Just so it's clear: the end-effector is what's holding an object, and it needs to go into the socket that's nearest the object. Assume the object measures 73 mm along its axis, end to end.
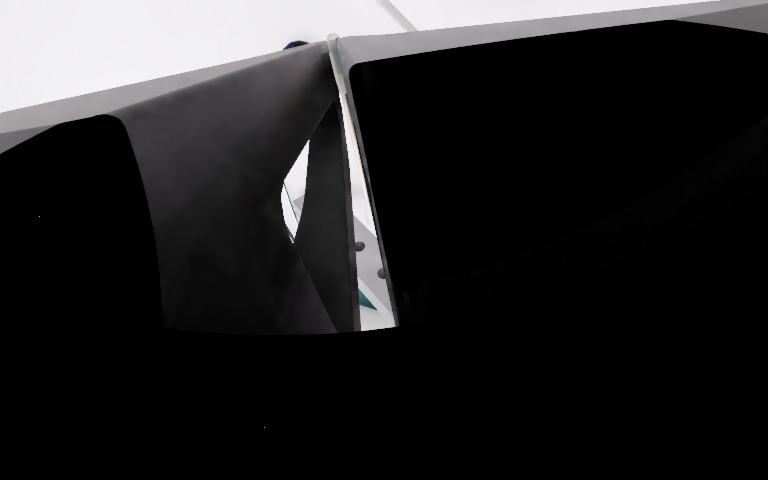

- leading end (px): (373, 224)
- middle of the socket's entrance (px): (383, 273)
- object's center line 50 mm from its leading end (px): (351, 122)
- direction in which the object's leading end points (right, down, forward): [0.09, 0.48, 0.87]
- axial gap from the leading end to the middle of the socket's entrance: 40 mm
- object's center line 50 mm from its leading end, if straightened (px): (349, 107)
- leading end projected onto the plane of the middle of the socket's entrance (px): (384, 278)
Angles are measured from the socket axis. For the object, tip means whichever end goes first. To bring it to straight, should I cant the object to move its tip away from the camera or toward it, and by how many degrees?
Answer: Tip toward the camera, 7°
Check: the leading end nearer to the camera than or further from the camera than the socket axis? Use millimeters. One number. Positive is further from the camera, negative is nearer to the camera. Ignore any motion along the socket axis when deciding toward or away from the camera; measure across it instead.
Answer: -3
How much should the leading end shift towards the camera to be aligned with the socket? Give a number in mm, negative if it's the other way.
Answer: -3
